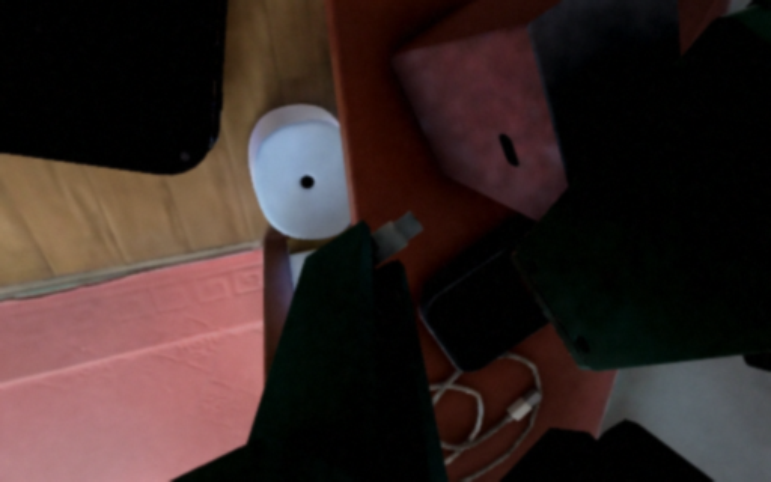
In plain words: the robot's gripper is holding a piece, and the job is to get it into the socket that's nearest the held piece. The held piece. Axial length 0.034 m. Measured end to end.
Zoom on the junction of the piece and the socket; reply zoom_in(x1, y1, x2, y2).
zoom_in(350, 120, 540, 310)
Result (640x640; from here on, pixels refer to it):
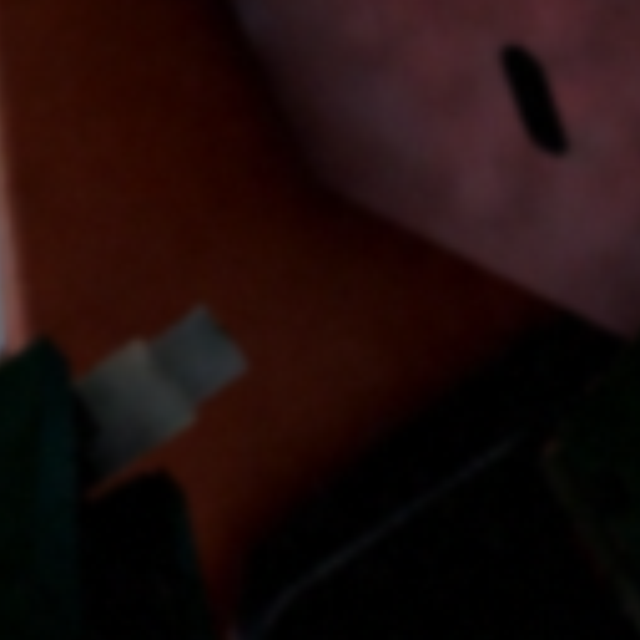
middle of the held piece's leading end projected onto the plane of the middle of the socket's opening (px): (525, 128)
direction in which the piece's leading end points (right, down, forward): [0.80, -0.56, -0.19]
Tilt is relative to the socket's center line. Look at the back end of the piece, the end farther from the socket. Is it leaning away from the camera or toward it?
Away
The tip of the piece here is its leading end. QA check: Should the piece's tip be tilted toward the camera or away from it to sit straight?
The tip should be tilted 13.0° away from the camera.
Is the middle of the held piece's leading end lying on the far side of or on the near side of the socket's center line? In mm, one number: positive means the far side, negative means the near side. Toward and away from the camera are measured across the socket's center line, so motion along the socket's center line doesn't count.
5
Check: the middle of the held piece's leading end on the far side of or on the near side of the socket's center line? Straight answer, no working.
far side
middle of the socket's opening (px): (534, 101)
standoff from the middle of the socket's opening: 35 mm
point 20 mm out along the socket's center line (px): (358, 222)
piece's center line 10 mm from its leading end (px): (143, 395)
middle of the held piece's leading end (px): (227, 335)
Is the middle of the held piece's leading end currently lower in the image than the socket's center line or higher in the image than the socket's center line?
lower
